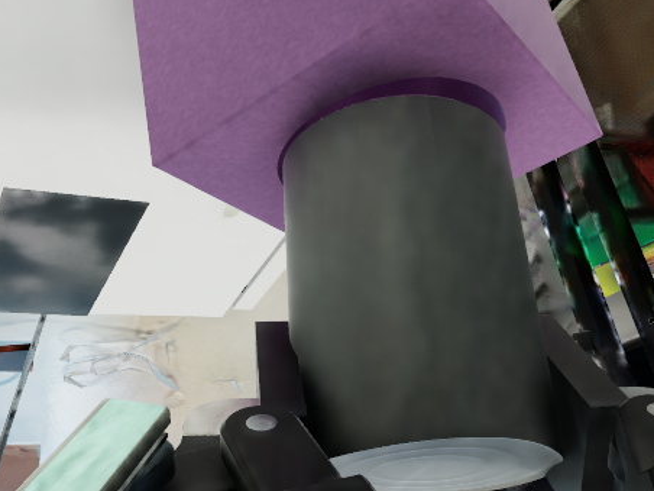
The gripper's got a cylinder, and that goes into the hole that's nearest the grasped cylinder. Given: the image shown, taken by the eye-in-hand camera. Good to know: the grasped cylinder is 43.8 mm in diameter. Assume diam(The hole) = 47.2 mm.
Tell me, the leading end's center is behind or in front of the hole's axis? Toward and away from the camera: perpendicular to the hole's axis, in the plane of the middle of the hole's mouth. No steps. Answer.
in front
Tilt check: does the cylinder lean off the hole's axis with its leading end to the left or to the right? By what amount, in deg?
7.0° right
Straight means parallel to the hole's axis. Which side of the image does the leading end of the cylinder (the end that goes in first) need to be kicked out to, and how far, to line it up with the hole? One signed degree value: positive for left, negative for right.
7.0°
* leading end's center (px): (392, 159)
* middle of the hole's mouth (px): (391, 153)
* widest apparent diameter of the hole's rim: 235 px
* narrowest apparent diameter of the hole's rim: 123 px
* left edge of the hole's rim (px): (280, 184)
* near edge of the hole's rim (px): (372, 85)
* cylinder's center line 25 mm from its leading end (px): (405, 272)
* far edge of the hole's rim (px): (405, 206)
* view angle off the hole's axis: 57.7°
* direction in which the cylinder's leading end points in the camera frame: [-0.03, -0.89, 0.45]
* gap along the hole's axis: 5.1 mm
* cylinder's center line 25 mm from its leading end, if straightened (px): (422, 269)
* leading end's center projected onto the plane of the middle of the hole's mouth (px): (386, 138)
